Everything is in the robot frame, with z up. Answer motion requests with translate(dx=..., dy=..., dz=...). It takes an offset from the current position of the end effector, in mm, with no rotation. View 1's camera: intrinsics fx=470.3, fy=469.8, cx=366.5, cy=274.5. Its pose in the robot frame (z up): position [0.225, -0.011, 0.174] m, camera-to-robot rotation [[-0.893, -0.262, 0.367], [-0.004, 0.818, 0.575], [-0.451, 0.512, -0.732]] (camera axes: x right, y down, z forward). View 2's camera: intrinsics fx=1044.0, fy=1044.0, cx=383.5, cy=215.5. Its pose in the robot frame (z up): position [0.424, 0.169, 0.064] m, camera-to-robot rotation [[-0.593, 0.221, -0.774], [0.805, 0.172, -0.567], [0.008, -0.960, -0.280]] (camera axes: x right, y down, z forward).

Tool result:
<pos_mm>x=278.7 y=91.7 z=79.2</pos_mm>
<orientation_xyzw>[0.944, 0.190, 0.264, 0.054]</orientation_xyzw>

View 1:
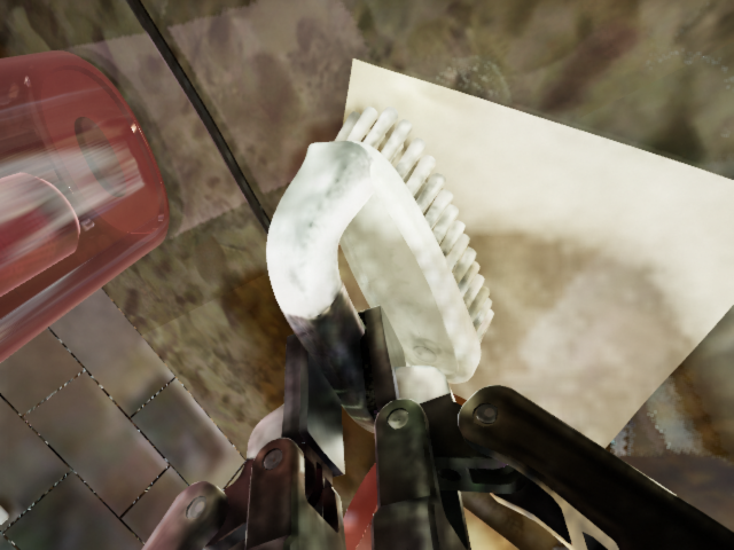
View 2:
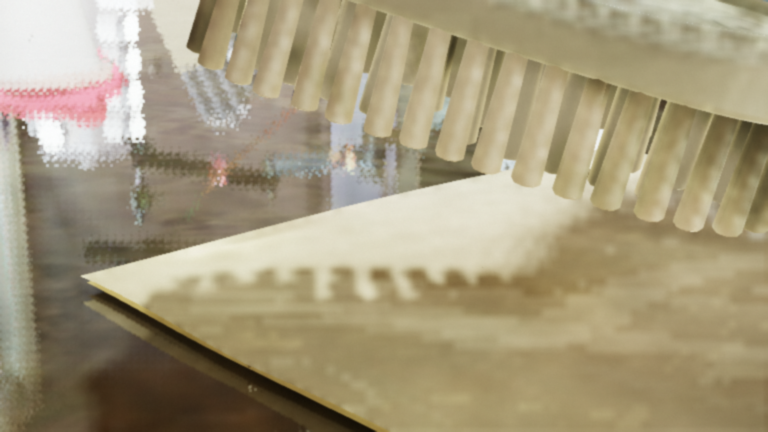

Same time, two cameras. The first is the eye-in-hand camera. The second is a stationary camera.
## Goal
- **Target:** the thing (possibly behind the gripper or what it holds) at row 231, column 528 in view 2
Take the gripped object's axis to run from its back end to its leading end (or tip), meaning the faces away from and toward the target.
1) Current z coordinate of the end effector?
79.2 mm
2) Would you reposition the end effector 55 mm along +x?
translate(dx=55.0, dy=0.0, dz=0.0)
